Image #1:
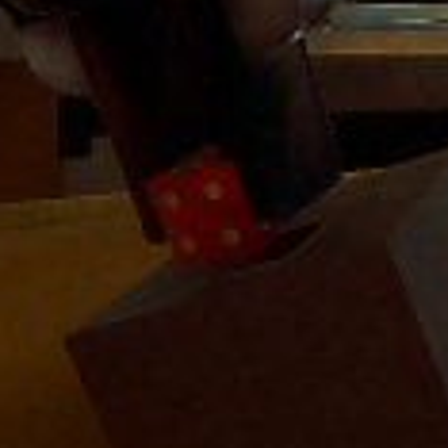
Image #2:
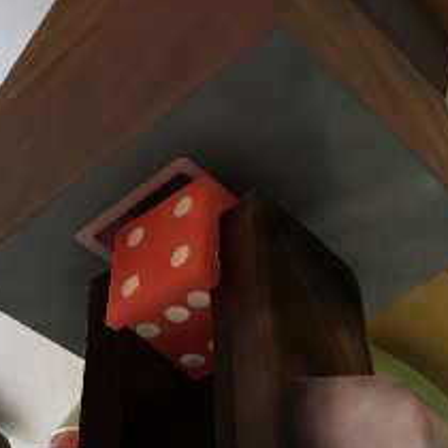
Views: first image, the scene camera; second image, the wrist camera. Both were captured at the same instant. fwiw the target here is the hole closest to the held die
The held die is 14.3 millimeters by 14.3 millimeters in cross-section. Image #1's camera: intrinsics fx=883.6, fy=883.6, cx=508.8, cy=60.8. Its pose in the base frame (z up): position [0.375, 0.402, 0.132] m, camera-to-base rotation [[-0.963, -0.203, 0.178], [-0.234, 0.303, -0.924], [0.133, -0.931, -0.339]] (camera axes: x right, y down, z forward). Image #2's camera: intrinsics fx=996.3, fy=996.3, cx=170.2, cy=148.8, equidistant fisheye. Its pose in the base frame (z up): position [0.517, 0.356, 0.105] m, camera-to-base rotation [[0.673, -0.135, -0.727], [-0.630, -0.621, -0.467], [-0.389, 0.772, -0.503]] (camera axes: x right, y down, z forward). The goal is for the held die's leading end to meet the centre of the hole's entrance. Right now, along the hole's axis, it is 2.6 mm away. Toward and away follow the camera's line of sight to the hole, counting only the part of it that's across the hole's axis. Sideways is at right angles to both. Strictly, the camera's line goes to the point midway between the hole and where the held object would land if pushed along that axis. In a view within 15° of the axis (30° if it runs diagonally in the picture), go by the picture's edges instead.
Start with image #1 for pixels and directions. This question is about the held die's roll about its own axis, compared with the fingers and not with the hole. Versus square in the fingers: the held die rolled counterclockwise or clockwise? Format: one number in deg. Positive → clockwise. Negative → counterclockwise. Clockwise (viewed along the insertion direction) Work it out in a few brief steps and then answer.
Across its leading end, its midline runs from [201, 248] to [282, 231]
Square in the fingers, that would run from [203, 247] to [280, 232]
So it's rolled about 4° counterclockwise
Answer: -4

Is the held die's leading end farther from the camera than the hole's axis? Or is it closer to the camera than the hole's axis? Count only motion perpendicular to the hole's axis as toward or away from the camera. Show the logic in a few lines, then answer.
Image #1: leading end at [241, 240], hole at [268, 248]
Image #2: leading end at [200, 234], hole at [178, 235]
Let g be the gap along the axis, d the offset away from image #1's camera, and s the offset to the right in image #1
s ≈ -3.2 mm
In image #1 it looks 2.9 mm out along the axis: 0.98 g + 0.22 d = 2.9
In image #2 it looks 2.5 mm across the axis (right is positive): 0.96 d - 0.28 s = 2.5
Solving: g = 2.6 mm, d = 1.7 mm
Answer: farther

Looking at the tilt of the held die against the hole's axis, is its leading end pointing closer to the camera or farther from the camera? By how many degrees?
farther, 6 deg

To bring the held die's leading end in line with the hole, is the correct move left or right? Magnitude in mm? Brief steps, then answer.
Leading end at [241, 240], hole at [268, 248]
Gap along the axis ≈ 2.6 mm
Pushed straight in, it lands at [247, 255]
Its miss has a component of 21.8 px left
Scale that way ≈ 6.81 px/mm
Offset = 21.8 / 6.81 = 3.2 mm
Answer: right, 3.2 mm
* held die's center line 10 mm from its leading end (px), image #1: [218, 181]
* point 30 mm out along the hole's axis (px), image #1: [192, 69]
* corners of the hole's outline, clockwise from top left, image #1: [203, 281], [250, 241], [329, 217], [288, 256]
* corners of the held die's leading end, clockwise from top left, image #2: [113, 230], [204, 170], [286, 238], [196, 291]
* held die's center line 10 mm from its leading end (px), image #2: [197, 300]
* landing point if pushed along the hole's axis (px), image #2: [198, 218]
